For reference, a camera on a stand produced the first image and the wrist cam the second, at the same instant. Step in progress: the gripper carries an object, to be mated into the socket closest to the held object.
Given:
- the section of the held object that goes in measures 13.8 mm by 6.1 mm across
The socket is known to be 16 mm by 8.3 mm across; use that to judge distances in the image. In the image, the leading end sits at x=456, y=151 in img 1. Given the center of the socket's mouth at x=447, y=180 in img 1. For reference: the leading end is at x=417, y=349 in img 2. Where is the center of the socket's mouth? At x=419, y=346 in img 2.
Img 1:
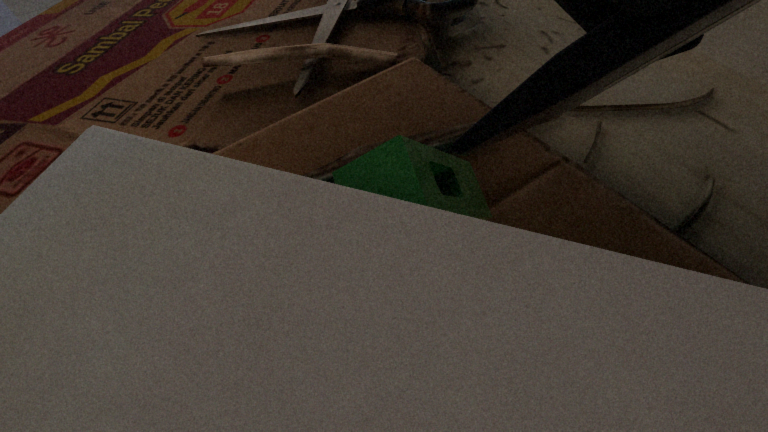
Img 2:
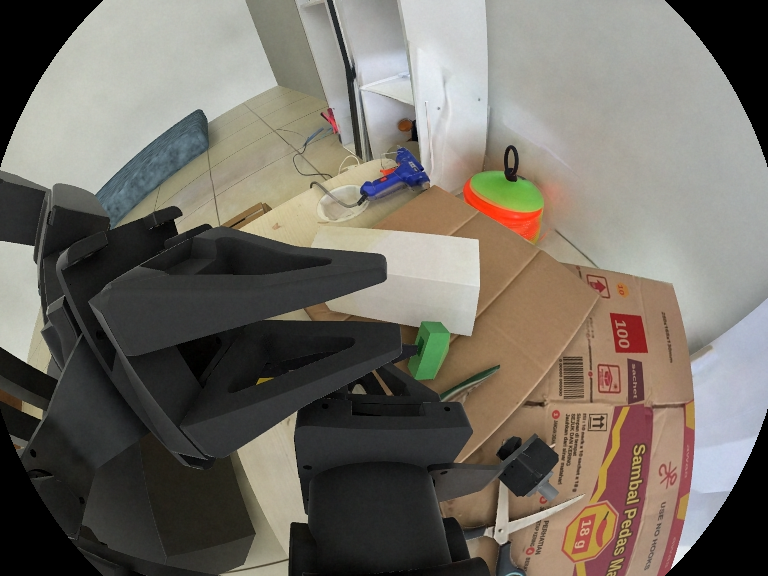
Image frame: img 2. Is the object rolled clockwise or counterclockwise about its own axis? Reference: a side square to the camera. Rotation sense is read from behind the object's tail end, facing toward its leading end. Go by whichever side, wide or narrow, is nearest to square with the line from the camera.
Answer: Clockwise

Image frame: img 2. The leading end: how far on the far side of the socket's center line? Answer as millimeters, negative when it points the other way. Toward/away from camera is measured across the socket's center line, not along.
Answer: -4.3

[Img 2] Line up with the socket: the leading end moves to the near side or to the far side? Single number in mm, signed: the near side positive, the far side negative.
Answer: -4.3

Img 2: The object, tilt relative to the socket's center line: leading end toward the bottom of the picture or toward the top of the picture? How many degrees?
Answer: Up, 7°

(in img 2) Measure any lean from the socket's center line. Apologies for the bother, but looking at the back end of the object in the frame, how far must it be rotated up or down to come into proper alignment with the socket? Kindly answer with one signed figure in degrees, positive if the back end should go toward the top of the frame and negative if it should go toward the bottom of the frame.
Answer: +7°

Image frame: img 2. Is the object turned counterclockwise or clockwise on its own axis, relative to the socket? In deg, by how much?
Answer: Counterclockwise, 6°

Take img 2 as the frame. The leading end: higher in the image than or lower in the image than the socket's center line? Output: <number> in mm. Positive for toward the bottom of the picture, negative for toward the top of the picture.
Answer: 2.6

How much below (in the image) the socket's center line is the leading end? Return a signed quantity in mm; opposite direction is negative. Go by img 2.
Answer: 2.6

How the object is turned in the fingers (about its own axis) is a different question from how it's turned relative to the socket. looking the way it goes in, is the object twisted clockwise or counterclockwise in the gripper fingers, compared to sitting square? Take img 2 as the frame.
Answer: counterclockwise

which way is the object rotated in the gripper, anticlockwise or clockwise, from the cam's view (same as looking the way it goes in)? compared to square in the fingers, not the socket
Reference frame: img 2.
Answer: anticlockwise

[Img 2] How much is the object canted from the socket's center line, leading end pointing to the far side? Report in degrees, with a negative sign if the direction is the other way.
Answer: 3

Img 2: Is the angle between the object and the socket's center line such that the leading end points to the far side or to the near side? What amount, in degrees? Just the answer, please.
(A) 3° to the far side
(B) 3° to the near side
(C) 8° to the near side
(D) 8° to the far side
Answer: A
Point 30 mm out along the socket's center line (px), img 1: x=577, y=117
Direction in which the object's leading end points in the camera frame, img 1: [-0.80, 0.48, 0.36]
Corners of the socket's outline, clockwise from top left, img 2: x=420, y=335, x=424, y=341, x=419, y=357, x=415, y=351
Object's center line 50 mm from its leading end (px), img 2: x=356, y=357
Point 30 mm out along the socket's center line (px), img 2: x=384, y=346
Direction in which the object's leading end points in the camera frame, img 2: [0.91, -0.02, 0.40]
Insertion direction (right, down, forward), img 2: [0.94, 0.08, 0.33]
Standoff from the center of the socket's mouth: 4.7 mm
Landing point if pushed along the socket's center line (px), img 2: x=422, y=349
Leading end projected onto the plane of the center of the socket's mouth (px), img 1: x=438, y=160

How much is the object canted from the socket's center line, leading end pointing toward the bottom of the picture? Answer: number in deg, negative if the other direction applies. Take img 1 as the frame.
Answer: 5

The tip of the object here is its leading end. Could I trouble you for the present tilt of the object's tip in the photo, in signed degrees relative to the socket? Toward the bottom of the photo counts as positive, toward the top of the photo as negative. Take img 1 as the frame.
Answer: +5°
